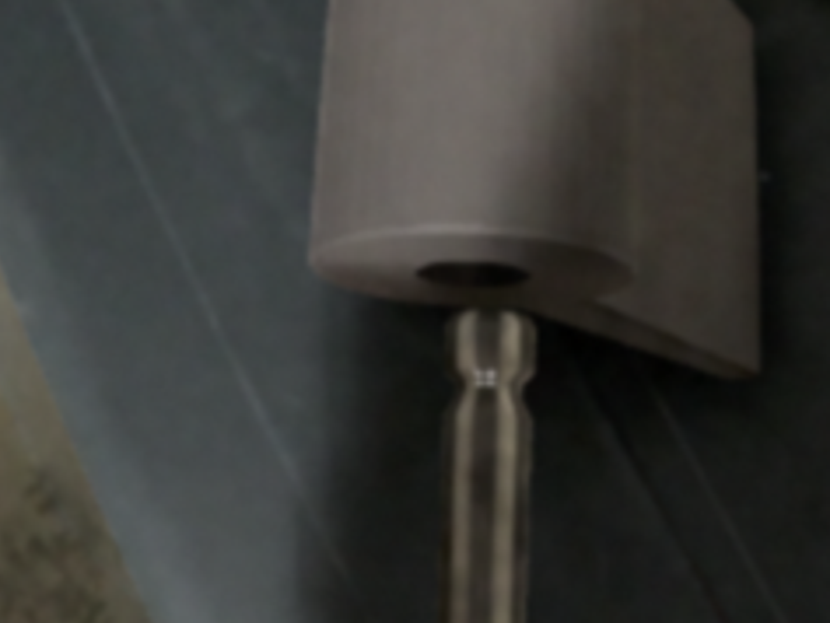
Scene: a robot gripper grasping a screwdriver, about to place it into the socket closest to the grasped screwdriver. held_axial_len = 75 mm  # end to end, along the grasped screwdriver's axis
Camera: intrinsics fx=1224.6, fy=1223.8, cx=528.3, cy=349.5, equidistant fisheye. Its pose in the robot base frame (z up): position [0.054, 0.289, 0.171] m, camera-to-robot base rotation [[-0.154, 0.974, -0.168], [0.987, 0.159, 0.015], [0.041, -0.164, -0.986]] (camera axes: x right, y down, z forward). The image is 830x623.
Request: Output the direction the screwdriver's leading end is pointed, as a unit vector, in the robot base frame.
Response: [-0.99, -0.13, 0.04]
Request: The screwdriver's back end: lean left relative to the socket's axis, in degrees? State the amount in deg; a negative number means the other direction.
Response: 0
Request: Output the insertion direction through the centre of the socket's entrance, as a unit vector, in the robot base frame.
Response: [-0.99, -0.13, 0.00]
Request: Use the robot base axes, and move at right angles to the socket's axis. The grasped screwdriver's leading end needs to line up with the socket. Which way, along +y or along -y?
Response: -y
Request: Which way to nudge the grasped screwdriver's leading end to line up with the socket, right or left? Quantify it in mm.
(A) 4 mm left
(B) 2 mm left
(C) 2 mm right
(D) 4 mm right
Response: B
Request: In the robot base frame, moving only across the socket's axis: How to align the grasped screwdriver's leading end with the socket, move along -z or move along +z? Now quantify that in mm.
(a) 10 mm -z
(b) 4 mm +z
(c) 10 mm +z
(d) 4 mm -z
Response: d
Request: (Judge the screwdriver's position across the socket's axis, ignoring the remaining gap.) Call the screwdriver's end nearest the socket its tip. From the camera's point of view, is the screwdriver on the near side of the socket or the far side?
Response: The near side.
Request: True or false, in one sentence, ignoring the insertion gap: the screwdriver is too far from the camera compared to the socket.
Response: False, it is not too far from the camera.
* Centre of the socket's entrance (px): (473, 274)
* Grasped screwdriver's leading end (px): (490, 315)
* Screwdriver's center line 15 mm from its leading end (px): (485, 486)
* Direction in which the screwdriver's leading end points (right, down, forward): [0.03, -0.99, 0.12]
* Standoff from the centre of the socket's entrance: 5 mm
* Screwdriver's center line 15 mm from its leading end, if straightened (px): (485, 486)
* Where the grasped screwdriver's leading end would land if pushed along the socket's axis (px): (492, 265)
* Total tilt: 3°
